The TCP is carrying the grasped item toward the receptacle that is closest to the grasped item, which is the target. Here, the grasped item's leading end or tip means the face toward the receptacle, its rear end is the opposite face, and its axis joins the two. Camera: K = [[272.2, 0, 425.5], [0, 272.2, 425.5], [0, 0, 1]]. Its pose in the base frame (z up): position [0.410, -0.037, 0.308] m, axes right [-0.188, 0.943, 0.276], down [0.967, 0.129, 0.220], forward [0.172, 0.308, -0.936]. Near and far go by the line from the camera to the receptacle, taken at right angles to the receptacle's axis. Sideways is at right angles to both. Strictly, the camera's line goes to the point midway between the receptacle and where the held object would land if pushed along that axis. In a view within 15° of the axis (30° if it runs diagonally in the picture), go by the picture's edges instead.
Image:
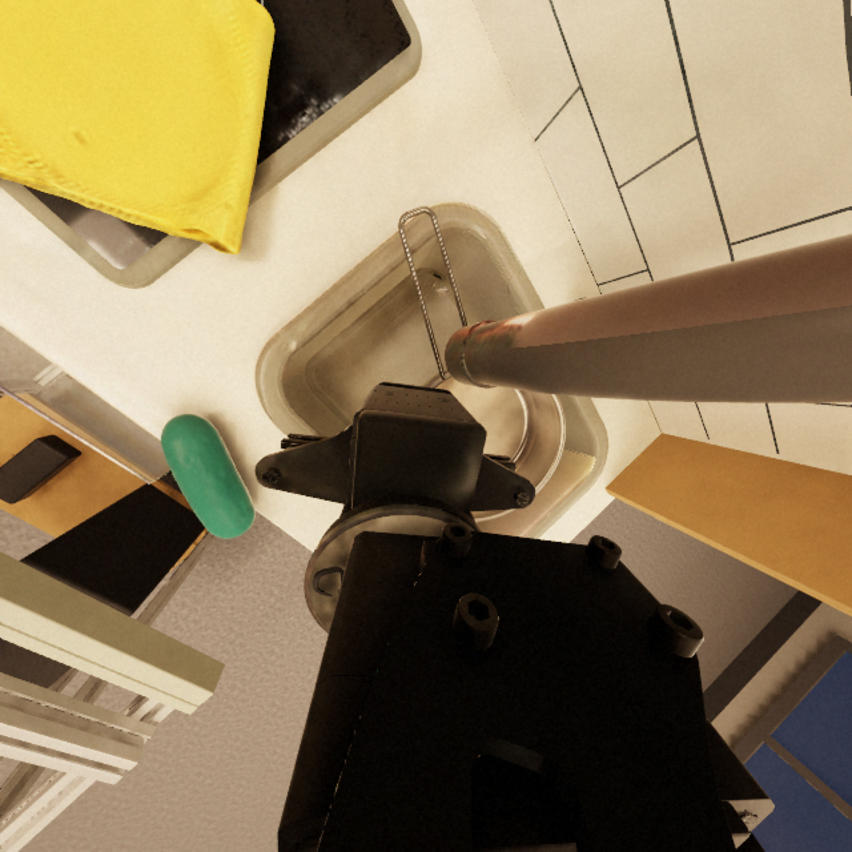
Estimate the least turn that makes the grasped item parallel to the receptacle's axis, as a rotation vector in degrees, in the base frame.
[-4, -7, 0]
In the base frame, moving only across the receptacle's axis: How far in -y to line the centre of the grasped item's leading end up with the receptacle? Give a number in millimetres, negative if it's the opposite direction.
-10
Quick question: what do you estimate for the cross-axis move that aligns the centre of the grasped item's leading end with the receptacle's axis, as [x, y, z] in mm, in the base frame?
[-1.2, 9.8, 0.0]
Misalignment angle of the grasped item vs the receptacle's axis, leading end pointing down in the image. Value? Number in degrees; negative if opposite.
-8
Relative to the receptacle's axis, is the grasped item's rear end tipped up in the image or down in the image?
Down
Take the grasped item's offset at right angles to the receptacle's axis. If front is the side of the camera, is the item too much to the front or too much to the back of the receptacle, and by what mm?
Too much to the front, 9 mm.
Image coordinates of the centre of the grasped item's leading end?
[468, 431]
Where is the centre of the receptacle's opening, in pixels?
[473, 427]
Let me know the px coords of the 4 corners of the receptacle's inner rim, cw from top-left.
[253, 379], [470, 198], [612, 457], [476, 587]
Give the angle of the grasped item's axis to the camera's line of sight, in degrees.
28°
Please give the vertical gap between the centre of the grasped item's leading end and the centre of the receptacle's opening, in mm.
12 mm
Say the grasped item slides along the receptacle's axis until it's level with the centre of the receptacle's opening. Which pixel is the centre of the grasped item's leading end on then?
[460, 427]
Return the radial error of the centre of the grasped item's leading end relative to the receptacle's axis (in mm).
10 mm
